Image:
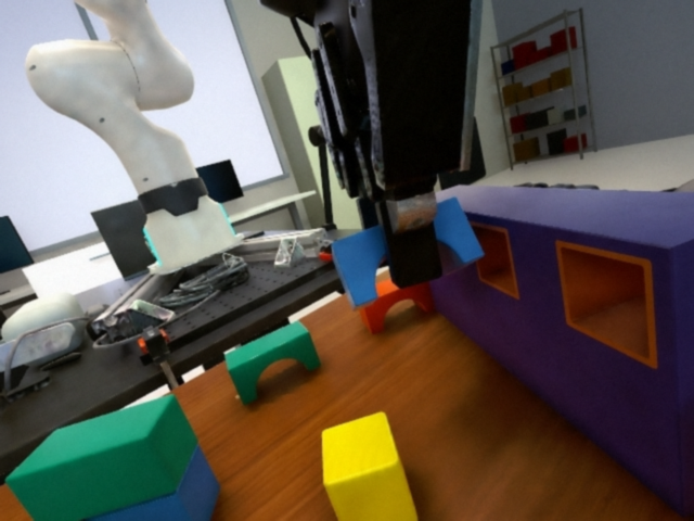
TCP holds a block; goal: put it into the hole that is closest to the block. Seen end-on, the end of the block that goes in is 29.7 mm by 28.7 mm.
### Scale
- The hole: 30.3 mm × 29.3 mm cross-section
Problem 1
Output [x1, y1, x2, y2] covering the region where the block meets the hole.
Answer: [300, 110, 540, 350]
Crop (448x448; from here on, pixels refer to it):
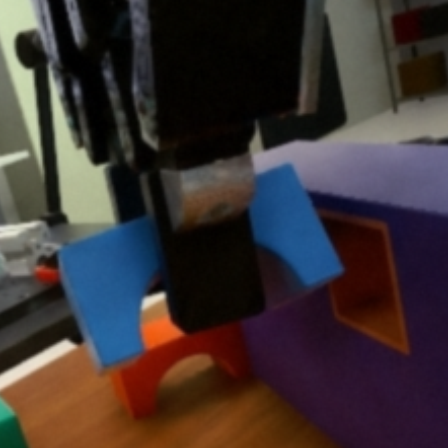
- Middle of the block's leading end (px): (298, 233)
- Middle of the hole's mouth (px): (358, 276)
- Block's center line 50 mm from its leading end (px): (116, 302)
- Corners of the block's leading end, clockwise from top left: (292, 160), (346, 272), (303, 297), (258, 200)
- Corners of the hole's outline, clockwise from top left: (317, 214), (382, 230), (403, 346), (337, 313)
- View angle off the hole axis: 62.8 deg
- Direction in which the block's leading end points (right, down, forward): [0.93, -0.35, 0.10]
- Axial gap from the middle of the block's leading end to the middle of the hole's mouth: 12 mm
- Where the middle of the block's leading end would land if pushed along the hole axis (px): (342, 217)
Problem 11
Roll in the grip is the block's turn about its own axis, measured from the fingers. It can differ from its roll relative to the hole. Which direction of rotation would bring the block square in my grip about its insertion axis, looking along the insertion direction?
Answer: Clockwise
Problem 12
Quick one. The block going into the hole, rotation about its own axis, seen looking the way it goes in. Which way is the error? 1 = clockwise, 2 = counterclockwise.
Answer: 2
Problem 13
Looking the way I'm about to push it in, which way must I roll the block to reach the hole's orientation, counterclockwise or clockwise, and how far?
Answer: Clockwise, 27.3°.
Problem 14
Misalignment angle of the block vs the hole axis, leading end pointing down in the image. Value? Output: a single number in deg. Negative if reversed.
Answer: -1.5
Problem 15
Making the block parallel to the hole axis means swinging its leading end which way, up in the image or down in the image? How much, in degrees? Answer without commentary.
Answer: Down, 1.5 deg
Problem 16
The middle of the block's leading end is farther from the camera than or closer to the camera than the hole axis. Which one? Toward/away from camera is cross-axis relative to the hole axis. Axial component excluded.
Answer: Closer
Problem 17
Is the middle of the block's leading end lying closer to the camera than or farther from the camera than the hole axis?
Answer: Closer
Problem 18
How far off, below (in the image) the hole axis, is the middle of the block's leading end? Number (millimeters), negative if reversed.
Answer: -16
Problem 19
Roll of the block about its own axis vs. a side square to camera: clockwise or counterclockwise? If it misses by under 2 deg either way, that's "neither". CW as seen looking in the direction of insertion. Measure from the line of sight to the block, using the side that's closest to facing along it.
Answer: Counterclockwise
